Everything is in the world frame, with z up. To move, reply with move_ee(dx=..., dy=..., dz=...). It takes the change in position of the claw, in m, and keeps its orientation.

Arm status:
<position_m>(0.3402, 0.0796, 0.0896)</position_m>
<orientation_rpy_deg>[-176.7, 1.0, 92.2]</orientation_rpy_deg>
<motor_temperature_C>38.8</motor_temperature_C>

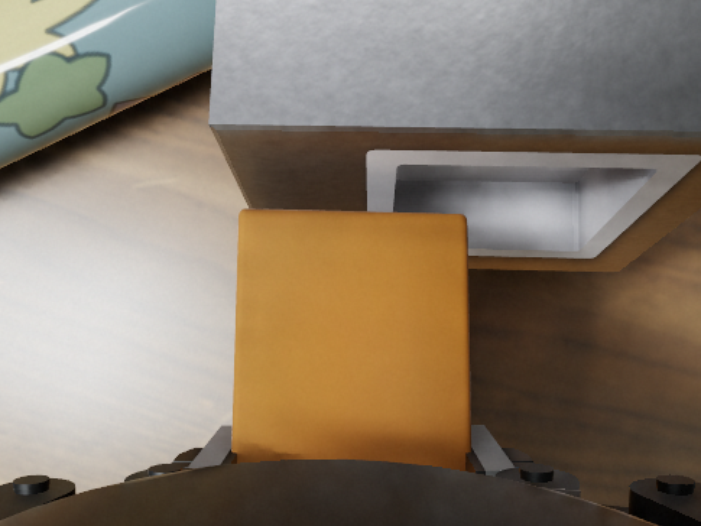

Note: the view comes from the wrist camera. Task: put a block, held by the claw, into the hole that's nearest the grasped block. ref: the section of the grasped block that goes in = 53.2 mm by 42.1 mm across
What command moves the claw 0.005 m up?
move_ee(dx=0.0000, dy=0.0000, dz=0.0050)
